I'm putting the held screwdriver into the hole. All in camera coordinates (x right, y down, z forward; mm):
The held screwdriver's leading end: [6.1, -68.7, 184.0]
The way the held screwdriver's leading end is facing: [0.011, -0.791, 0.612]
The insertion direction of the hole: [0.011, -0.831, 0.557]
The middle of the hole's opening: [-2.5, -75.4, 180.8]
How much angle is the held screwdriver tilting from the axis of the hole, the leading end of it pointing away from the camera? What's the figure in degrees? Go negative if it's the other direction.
4
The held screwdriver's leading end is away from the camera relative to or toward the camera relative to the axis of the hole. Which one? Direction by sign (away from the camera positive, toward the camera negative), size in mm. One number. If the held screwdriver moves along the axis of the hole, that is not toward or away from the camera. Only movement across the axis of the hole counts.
6
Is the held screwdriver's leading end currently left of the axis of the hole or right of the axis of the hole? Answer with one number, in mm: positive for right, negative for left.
9
